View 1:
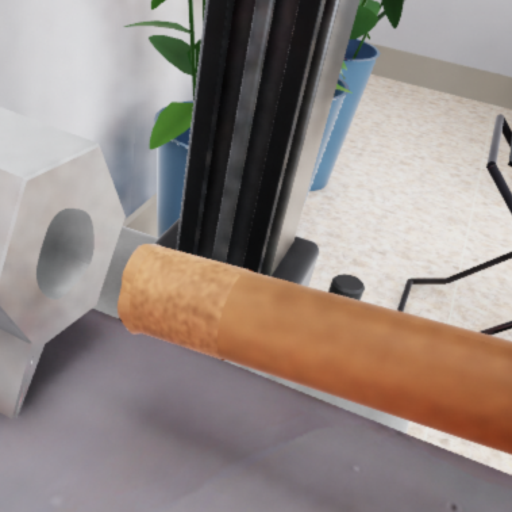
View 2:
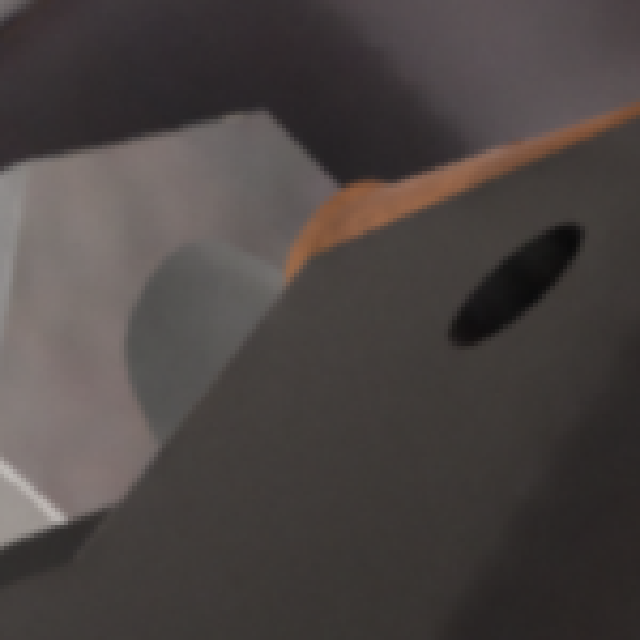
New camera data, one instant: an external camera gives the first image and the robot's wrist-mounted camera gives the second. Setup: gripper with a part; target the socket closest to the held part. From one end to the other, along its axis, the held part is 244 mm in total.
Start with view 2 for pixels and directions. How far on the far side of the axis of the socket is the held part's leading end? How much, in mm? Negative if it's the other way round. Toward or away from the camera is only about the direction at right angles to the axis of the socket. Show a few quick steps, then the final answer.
View 2: leading end at (385, 312), socket at (236, 367)
View 1: leading end at (139, 286), socket at (67, 253)
Let g be the gap along the axis, d the offset away from view 2's camera, and s the offset downward in view 2
s ≈ 0.3 mm
In view 2 it looks 11.5 mm out along the axis: 0.59 g + 0.81 d = 11.5
In view 1 it looks 16.0 mm out along the axis: 0.84 g + 0.1 d - 0.53 s = 16.0
Solving: g = 19.2 mm, d = 0.2 mm
So: +0.2

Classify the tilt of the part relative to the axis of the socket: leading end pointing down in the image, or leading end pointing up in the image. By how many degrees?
up, 3 deg

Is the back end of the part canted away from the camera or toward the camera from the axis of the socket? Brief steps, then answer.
If it were straight, the part would be seen about 39° from end-on
It's seen about 32° from end-on
Its back end leans 39 - 32 = 7° toward the camera, so its leading end points away from the camera
So: toward
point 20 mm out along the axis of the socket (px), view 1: (143, 286)
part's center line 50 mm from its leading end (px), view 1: (375, 356)
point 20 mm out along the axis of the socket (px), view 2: (388, 307)
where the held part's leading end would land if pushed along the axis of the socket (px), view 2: (240, 369)
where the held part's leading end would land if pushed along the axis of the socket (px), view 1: (66, 254)
